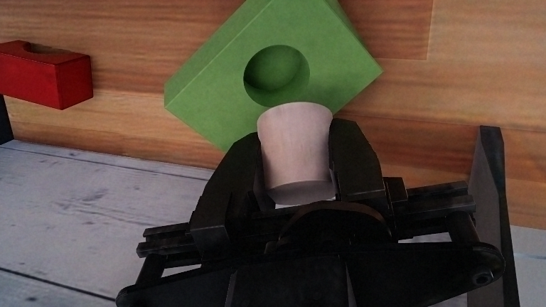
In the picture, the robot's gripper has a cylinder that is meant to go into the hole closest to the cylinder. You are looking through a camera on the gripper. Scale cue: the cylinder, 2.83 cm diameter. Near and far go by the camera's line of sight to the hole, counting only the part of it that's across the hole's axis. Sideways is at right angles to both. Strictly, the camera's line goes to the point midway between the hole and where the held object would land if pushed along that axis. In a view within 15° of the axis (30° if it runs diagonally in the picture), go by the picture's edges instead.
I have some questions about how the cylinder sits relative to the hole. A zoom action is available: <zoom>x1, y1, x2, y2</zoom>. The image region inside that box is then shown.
<zoom>170, 0, 390, 220</zoom>
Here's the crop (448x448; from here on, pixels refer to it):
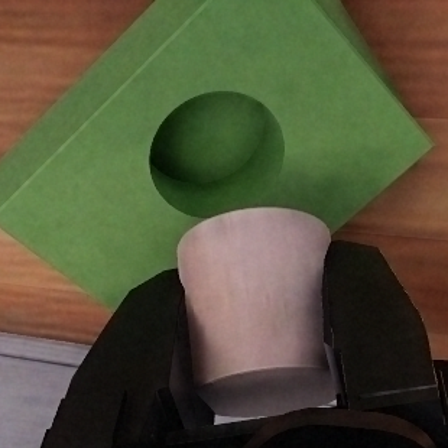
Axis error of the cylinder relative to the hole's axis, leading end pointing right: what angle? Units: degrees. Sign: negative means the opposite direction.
17
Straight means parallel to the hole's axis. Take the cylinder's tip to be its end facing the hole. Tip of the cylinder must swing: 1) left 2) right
1
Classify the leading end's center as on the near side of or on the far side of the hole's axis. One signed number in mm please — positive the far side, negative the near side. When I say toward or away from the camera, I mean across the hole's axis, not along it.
2
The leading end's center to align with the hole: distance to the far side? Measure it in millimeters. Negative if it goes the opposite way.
-2
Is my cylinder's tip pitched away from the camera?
No.
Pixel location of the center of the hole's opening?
(217, 157)
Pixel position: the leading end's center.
(253, 243)
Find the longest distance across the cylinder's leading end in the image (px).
153 px
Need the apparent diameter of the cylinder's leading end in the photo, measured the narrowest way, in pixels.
68 px
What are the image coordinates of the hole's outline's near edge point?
(189, 98)
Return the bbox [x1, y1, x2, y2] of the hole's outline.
[149, 91, 284, 218]
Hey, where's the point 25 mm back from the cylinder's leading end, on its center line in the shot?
(267, 371)
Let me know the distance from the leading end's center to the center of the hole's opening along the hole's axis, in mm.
32 mm
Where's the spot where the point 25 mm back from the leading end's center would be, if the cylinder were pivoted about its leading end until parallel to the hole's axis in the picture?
(289, 320)
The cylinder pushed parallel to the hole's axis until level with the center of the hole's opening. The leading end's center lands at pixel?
(218, 168)
